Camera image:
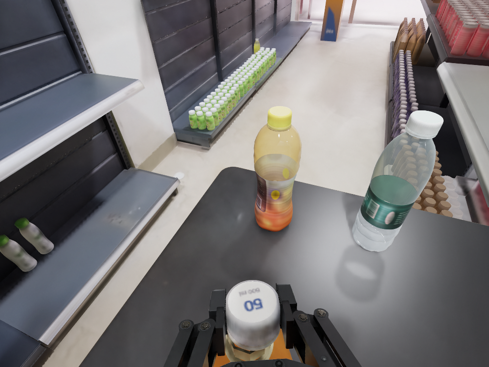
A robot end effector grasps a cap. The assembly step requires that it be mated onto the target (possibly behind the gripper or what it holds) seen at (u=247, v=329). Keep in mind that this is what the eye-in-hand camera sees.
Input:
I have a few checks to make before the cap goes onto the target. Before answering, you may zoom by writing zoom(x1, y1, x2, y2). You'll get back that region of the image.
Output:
zoom(210, 267, 310, 367)
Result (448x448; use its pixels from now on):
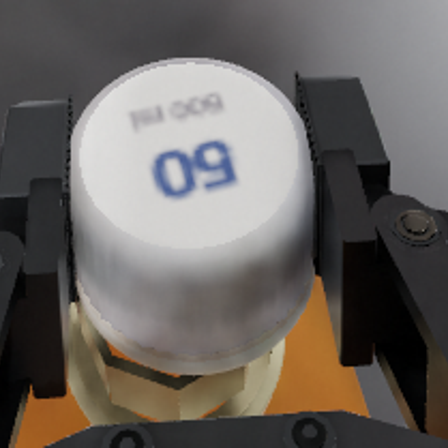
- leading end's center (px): [194, 254]
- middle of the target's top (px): [169, 280]
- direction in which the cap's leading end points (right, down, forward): [0.05, 0.89, 0.46]
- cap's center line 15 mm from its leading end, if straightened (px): [192, 208]
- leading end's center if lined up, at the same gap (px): [167, 257]
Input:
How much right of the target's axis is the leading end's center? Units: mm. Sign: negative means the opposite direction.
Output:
4
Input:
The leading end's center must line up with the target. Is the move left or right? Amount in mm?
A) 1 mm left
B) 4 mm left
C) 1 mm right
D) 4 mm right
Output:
B
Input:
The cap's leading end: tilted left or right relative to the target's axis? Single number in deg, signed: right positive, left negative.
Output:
0
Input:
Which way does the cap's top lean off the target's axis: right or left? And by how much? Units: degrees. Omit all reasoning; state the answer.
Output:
0°
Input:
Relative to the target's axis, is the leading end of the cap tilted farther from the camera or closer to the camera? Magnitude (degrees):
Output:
15° closer
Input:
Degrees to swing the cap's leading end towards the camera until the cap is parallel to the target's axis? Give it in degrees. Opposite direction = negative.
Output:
-15
